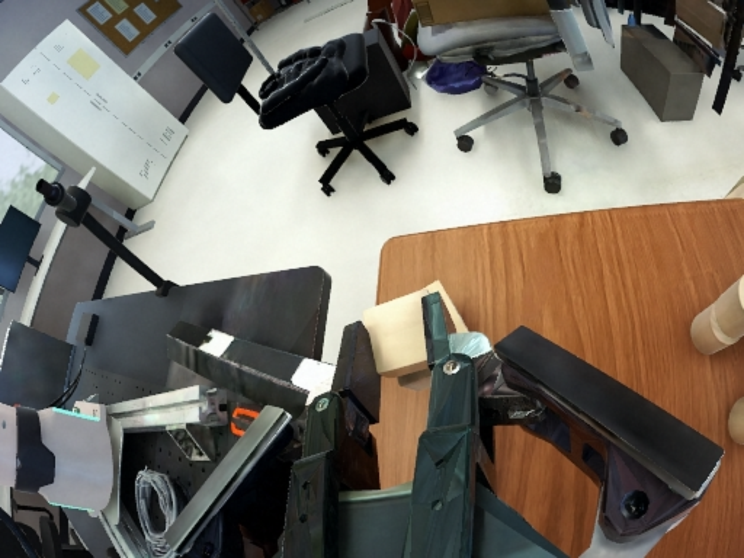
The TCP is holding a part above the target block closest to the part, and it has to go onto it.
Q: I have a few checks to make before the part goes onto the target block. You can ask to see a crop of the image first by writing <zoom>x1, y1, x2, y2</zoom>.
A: <zoom>320, 260, 480, 420</zoom>
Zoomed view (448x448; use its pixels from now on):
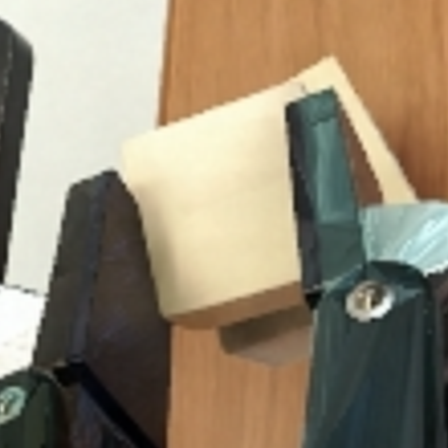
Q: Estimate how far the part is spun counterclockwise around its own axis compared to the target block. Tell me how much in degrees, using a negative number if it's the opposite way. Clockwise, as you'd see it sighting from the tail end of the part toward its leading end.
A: -4
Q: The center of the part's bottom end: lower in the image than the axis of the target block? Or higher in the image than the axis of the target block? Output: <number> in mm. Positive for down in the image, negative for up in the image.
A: -0.3
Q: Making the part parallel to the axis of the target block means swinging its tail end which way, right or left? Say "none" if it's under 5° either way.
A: none
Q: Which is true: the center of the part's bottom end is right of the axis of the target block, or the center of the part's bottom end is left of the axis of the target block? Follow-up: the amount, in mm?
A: right, 0.4 mm
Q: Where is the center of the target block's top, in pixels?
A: (276, 240)
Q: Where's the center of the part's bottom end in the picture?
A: (258, 222)
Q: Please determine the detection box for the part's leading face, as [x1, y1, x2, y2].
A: [155, 109, 372, 337]
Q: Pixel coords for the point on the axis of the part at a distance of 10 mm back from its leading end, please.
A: (237, 206)
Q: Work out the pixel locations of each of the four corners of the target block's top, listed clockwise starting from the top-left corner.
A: (175, 192), (328, 126), (389, 292), (221, 356)
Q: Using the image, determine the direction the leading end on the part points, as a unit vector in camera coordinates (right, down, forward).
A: [0.41, 0.40, 0.82]
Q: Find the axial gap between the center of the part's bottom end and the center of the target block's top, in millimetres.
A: 11.1 mm
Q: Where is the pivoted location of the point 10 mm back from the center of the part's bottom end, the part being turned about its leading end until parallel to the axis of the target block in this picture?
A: (236, 206)
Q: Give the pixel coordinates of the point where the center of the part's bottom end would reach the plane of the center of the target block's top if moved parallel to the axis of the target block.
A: (278, 238)
